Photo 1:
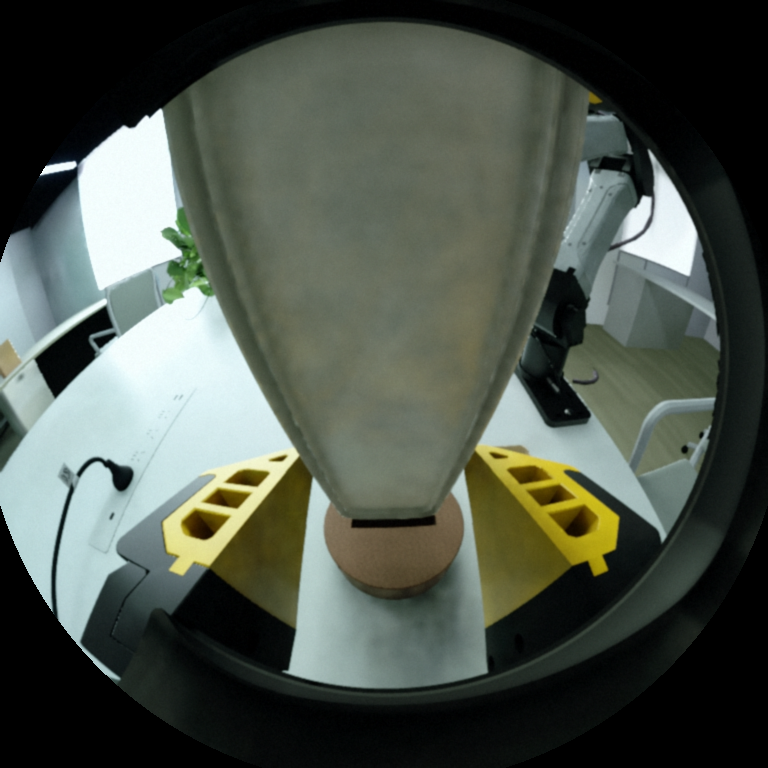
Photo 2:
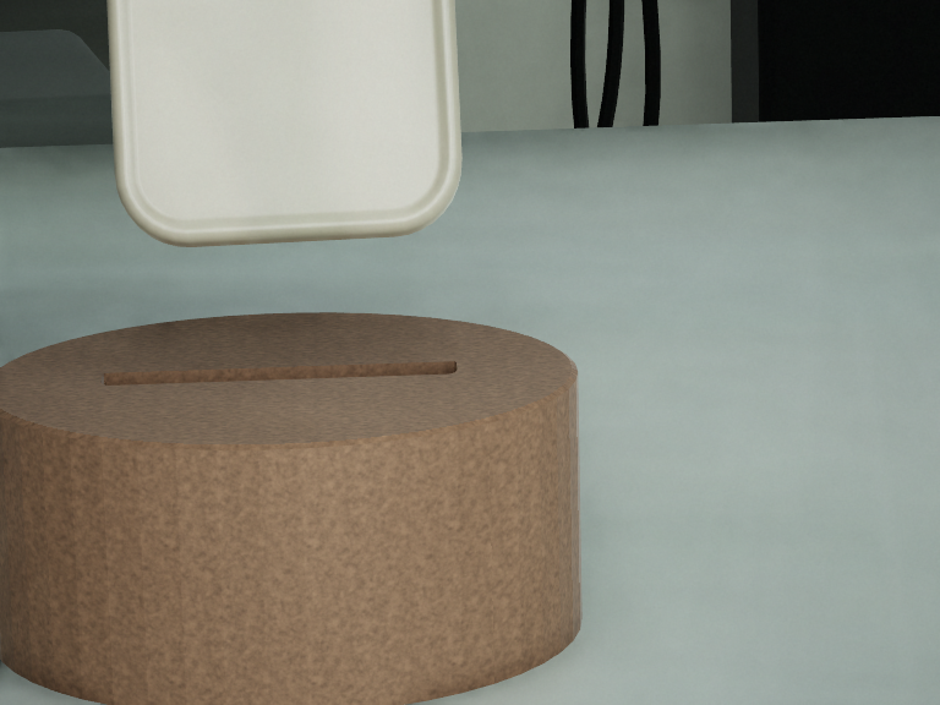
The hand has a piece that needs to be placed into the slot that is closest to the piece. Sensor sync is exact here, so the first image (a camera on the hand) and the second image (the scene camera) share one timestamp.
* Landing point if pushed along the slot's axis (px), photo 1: (390, 527)
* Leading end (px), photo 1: (389, 513)
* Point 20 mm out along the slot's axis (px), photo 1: (393, 507)

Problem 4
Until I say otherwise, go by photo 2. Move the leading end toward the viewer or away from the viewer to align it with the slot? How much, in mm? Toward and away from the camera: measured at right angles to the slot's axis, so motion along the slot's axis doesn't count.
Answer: 4 mm toward

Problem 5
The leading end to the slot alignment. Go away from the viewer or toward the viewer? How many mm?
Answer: 4 mm toward

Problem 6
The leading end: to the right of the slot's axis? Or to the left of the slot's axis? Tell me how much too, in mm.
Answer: 3 mm right

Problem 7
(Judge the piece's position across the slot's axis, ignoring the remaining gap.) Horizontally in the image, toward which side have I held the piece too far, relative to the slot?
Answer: The right.
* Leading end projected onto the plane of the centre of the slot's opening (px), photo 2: (295, 367)
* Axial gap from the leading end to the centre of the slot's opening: 20 mm
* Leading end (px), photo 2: (291, 241)
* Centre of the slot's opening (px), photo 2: (279, 373)
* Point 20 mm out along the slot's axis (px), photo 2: (275, 248)
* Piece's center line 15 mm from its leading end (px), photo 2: (286, 146)
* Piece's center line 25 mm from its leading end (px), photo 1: (389, 502)

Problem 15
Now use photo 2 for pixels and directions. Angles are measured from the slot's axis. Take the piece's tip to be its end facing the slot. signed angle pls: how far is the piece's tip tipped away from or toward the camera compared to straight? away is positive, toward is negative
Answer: -13.7°

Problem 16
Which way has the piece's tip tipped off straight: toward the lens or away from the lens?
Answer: Toward the lens, by 13.7°.
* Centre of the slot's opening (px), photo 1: (393, 521)
